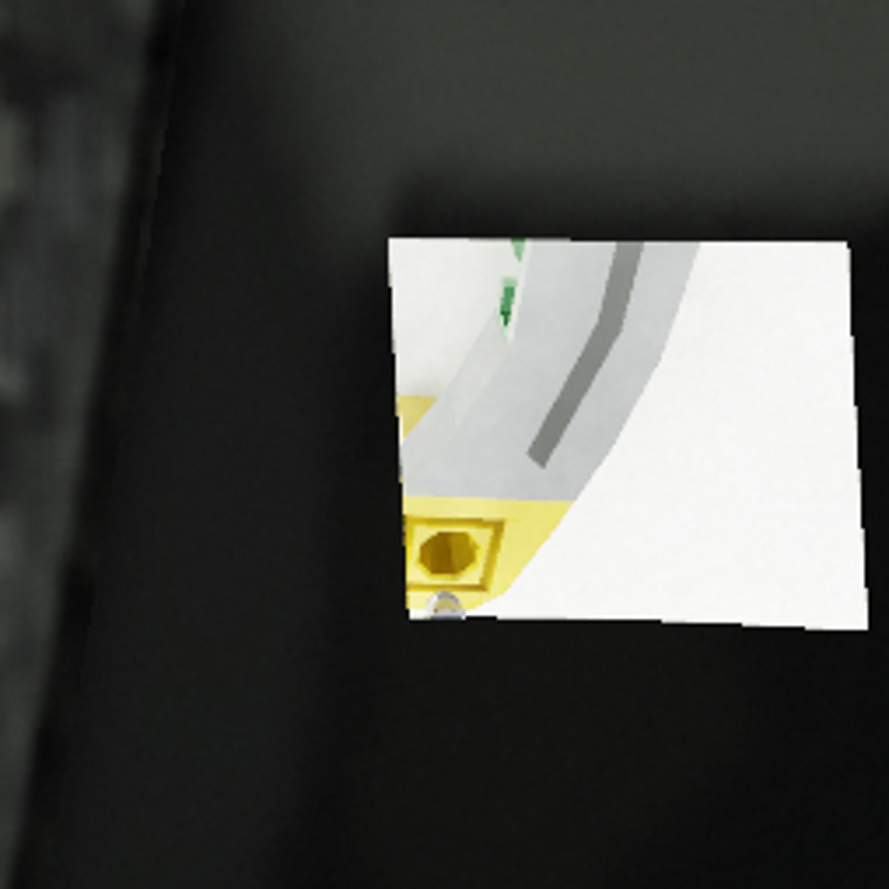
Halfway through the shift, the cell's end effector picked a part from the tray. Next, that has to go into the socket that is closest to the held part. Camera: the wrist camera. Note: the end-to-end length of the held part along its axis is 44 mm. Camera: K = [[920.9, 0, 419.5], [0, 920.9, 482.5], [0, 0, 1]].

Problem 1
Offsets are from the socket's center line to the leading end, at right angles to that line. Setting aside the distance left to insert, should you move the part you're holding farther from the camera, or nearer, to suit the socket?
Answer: Nearer

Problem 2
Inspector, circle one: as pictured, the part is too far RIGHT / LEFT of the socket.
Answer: Left

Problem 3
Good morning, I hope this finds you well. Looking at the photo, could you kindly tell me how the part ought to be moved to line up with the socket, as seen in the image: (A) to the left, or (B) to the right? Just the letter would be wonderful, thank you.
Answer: B

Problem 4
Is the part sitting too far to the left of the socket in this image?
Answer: Yes
